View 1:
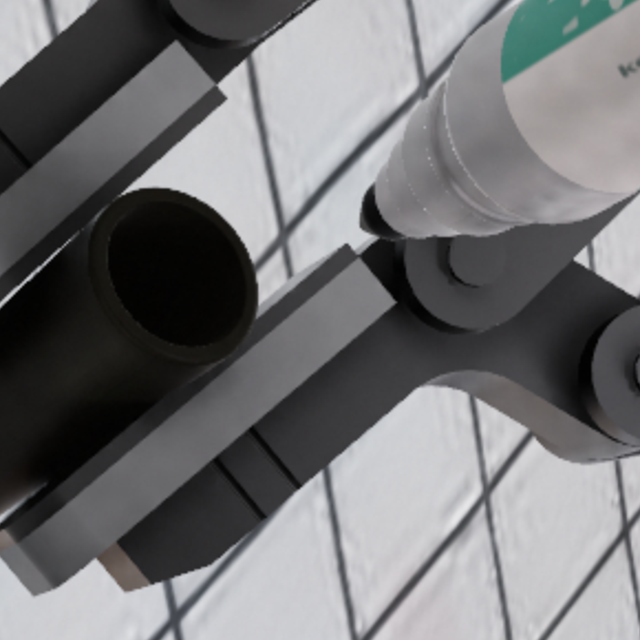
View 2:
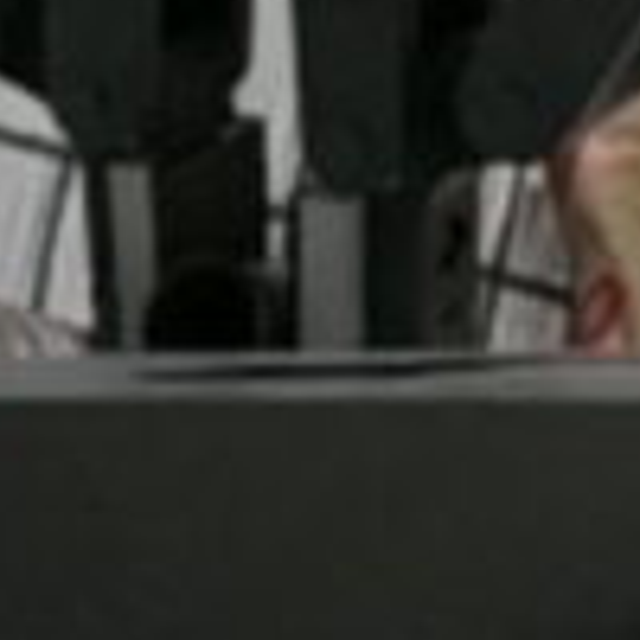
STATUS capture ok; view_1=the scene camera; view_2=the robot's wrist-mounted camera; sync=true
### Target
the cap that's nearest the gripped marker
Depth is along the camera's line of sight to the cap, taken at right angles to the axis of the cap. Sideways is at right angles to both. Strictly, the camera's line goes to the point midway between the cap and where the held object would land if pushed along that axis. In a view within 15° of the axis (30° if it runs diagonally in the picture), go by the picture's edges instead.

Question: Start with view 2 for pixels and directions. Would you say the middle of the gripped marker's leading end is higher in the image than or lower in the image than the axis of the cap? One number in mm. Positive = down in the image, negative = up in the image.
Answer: 4
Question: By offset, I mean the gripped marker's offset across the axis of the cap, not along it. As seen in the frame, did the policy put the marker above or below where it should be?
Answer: Below
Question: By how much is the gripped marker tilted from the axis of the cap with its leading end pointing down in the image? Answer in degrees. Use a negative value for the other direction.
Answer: -9.8
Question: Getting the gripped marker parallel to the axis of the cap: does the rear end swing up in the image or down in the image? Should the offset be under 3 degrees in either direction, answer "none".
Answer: Up
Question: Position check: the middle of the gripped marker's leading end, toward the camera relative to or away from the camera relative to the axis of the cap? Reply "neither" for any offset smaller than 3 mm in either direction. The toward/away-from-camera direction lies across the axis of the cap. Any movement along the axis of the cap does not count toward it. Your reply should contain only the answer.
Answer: Toward
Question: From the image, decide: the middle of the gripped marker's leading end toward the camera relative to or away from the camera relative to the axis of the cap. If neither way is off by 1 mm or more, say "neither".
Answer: Toward
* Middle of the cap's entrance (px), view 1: (177, 273)
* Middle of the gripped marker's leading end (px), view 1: (366, 224)
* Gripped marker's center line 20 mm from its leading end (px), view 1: (487, 151)
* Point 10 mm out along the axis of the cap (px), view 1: (236, 225)
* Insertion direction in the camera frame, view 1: [-0.52, 0.36, 0.77]
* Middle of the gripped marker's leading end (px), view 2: (106, 349)
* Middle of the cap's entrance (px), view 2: (202, 325)
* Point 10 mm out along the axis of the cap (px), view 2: (153, 315)
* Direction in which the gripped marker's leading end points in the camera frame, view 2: [0.51, -0.05, 0.86]
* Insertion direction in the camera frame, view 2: [0.52, 0.12, 0.84]
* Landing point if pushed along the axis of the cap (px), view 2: (244, 373)
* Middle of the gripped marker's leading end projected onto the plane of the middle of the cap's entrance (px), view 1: (197, 355)
